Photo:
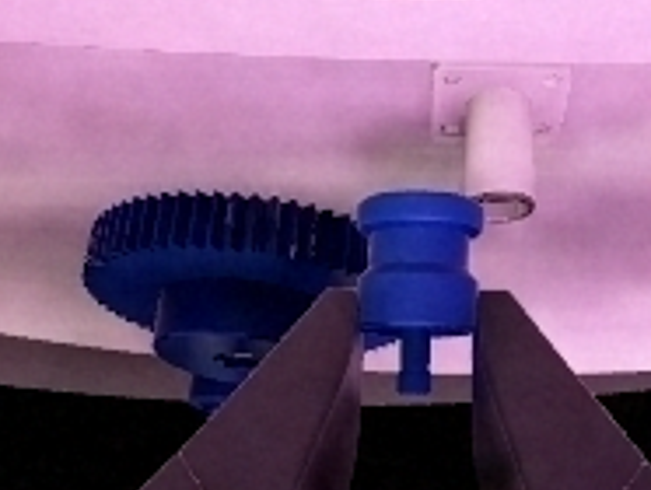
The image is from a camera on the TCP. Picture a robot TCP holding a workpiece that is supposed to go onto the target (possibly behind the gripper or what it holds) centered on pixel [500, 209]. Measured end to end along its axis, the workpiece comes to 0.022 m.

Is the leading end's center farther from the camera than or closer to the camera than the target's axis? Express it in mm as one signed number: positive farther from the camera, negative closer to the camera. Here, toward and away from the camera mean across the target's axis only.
-6.0

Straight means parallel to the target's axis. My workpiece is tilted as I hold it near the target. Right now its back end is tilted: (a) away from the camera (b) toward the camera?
a

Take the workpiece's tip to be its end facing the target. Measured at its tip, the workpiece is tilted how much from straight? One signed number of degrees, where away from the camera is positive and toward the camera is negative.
-10°

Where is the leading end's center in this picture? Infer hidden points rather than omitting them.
[420, 204]

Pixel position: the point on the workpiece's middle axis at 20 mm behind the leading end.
[414, 375]

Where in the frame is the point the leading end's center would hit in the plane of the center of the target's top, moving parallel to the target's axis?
[421, 188]

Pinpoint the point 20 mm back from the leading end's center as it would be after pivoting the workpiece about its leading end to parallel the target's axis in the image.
[414, 369]
